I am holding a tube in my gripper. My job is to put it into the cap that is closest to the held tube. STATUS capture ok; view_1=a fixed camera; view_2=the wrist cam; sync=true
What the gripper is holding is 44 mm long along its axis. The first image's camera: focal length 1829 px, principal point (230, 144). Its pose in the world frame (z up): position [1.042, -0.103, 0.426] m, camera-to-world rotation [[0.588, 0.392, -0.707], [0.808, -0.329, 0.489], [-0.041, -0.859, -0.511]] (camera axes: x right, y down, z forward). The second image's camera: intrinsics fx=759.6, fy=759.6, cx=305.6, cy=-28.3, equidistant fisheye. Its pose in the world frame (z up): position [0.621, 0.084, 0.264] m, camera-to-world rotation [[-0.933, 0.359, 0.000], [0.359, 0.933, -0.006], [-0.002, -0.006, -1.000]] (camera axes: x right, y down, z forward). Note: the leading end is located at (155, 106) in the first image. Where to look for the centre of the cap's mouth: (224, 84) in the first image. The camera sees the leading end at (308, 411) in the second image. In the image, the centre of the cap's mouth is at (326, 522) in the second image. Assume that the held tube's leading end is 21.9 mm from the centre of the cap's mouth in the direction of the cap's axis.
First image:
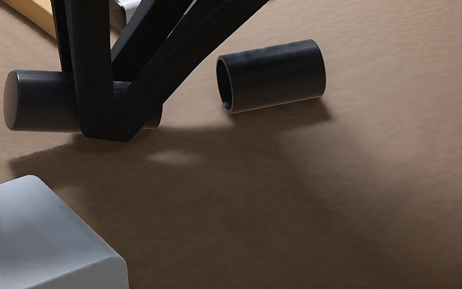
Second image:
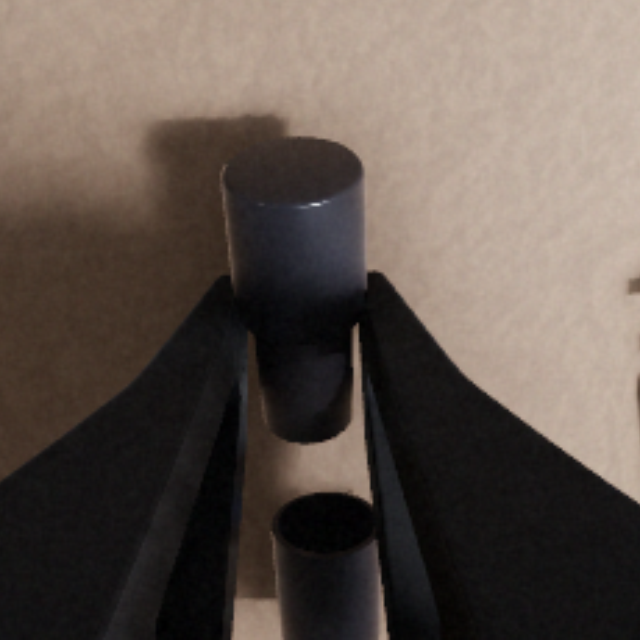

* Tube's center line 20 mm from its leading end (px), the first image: (89, 103)
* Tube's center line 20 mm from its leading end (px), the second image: (301, 314)
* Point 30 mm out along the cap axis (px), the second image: (320, 372)
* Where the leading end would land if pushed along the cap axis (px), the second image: (313, 516)
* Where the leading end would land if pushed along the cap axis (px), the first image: (226, 92)
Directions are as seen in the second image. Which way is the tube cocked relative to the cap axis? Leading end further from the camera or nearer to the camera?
Further
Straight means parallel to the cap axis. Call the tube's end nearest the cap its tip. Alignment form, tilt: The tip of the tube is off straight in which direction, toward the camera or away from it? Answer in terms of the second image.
The tip is off straight by 14° away from the camera.
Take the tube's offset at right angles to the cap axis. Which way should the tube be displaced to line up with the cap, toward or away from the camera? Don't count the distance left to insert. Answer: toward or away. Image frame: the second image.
toward
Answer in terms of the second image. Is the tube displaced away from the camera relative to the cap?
Yes
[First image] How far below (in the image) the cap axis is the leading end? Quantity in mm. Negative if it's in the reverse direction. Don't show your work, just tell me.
+2
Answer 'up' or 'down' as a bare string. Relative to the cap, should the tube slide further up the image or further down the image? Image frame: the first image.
up
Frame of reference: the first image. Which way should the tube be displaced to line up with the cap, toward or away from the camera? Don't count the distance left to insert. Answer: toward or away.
away
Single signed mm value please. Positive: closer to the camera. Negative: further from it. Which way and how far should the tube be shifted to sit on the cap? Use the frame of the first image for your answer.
-1
